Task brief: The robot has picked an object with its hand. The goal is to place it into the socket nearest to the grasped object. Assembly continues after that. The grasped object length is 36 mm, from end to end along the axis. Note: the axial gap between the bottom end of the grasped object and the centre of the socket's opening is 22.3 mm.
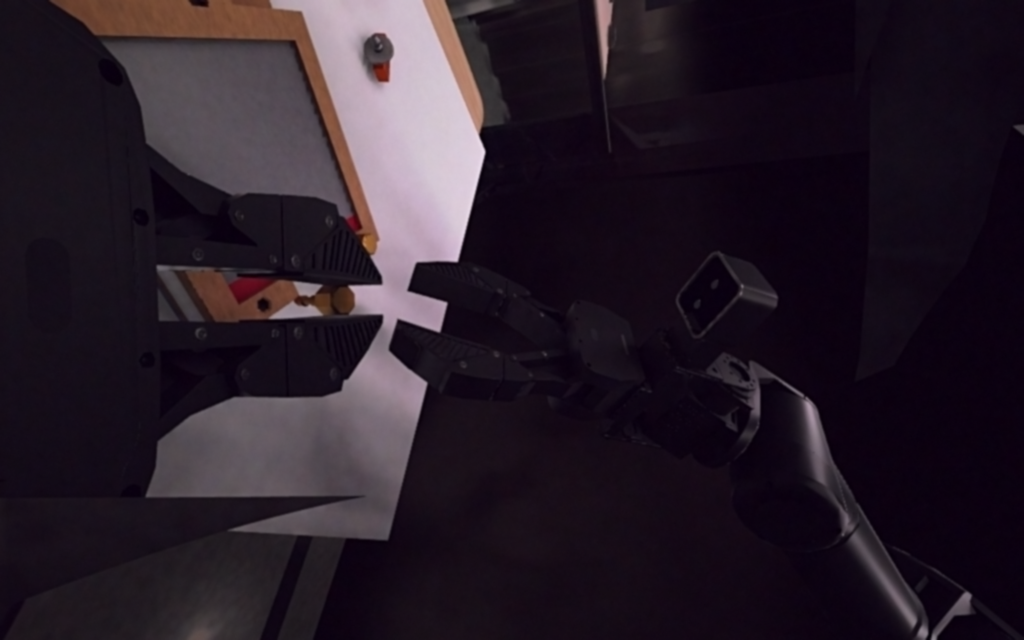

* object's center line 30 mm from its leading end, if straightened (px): [341, 300]
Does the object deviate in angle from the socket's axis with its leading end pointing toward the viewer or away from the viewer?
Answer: away
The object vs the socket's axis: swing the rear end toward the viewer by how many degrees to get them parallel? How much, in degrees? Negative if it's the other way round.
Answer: -8
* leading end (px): [295, 301]
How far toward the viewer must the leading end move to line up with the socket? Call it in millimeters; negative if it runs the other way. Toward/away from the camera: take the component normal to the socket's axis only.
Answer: 0
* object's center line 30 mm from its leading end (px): [335, 300]
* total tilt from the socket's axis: 8°
